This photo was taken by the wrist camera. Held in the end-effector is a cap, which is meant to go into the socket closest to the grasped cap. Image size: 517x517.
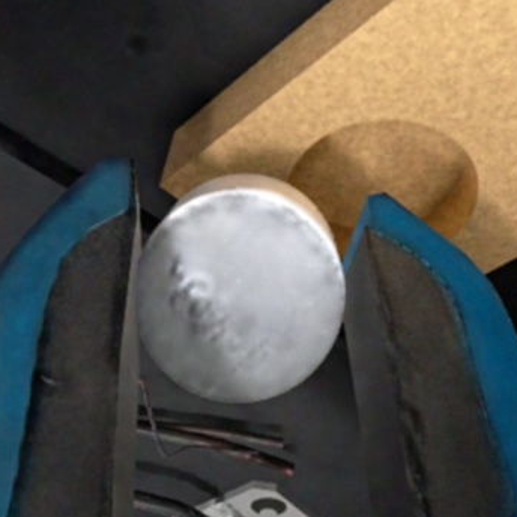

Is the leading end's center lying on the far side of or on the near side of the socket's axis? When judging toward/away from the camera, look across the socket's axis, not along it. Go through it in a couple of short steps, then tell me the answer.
Leading end at [244, 267], socket at [380, 197]
Gap along the axis ≈ 14.1 mm
Pushed straight in, it lands at [248, 221]
Its miss has a component of 21.8 px to the far side
Scale that way ≈ 3.21 px/mm
Offset = 21.8 / 3.21 = 6.8 mm
=> Far side

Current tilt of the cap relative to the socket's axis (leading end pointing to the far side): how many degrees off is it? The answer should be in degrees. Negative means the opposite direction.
35

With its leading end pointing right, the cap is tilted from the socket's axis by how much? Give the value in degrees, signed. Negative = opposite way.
-3
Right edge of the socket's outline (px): [478, 196]
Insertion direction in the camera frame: [0.04, -0.55, 0.83]
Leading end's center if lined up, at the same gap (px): [387, 243]
